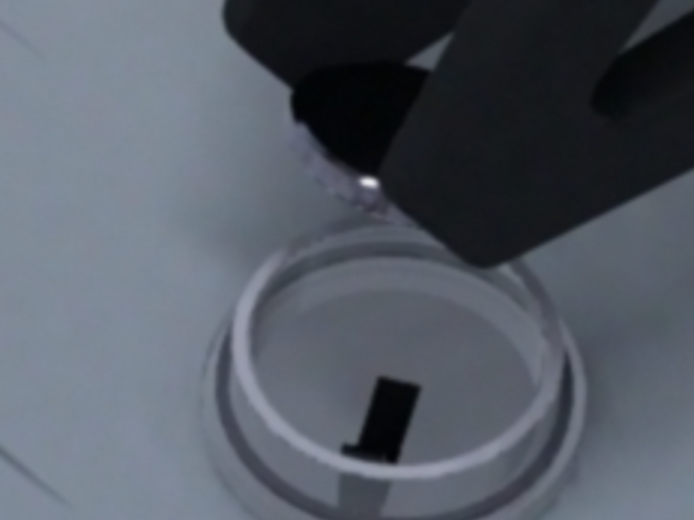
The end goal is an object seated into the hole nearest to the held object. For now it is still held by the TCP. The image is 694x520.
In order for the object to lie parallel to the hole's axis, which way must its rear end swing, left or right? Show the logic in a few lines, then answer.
Lower end at (408, 166)
10 mm back along its center line: (446, 54)
If it were straight, that would be at (414, 83)
The difference has a component of 29.8 px right
At about 13.56 px/mm, that's 29.8 / 13.56 = 2.2 mm
Its rear end leans asin(2.2 / 10) = 13° that way, so its lower end points left
Final answer: left

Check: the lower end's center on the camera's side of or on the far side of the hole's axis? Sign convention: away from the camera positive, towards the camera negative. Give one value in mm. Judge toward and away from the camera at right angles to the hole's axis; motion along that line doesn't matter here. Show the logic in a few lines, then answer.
Lower end at (408, 166), hole at (397, 344)
Gap along the axis ≈ 21.8 mm
Pushed straight in, it lands at (395, 342)
Its miss has a component of 1.5 px away from the camera
Scale that way ≈ 10.44 px/mm
Offset = 1.5 / 10.44 = 0.1 mm
Final answer: +0.1

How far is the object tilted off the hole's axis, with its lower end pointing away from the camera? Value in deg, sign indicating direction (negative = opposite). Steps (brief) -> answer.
If it were straight, the object would be seen about 38° from end-on
It's seen about 61° from end-on
Its rear end leans 61 - 38 = 23° away from the camera, so its lower end points towards the camera
Final answer: -23
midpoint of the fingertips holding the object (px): (347, 148)
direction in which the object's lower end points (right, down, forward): [-0.28, 0.80, 0.52]
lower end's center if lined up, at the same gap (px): (411, 168)
